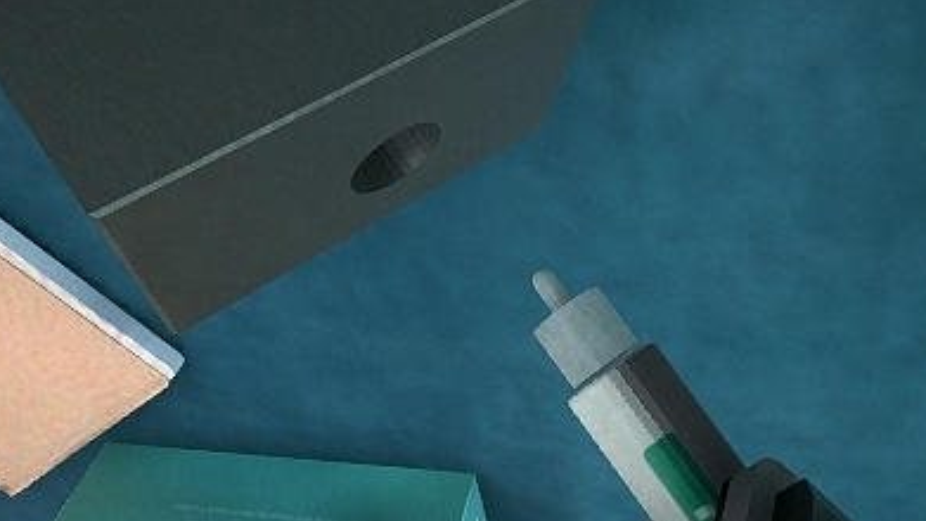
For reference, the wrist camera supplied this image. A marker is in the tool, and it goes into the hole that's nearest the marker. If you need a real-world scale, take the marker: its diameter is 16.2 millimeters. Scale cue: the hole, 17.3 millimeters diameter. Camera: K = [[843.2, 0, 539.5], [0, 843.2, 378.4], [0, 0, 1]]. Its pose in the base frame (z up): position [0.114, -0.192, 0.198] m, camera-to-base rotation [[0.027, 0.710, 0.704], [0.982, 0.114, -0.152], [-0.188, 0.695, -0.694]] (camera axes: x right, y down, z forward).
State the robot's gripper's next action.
Move the marker 7.6 mm left and 2.3 mm away from the camera. Then guide it straight in.
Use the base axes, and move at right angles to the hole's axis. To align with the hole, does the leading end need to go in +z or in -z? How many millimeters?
2.4 mm +z
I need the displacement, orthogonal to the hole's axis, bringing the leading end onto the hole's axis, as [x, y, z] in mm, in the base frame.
[4.9, -5.8, 2.4]
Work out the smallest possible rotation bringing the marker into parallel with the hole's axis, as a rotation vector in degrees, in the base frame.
[0, 0, -1]
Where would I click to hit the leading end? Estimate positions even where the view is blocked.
(537, 271)
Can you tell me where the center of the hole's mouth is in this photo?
(396, 159)
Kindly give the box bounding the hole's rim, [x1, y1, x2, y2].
[350, 122, 441, 193]
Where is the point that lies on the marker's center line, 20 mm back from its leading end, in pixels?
(613, 375)
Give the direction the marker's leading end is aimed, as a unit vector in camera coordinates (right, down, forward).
[-0.58, -0.81, 0.07]
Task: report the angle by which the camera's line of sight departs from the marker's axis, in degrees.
80
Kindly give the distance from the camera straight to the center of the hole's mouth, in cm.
14.2 cm
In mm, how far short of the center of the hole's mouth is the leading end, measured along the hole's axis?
28.5 mm
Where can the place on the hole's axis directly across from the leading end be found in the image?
(499, 302)
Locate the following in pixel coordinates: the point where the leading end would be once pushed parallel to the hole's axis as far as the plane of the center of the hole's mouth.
(432, 126)
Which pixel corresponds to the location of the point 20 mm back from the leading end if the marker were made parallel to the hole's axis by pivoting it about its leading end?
(612, 376)
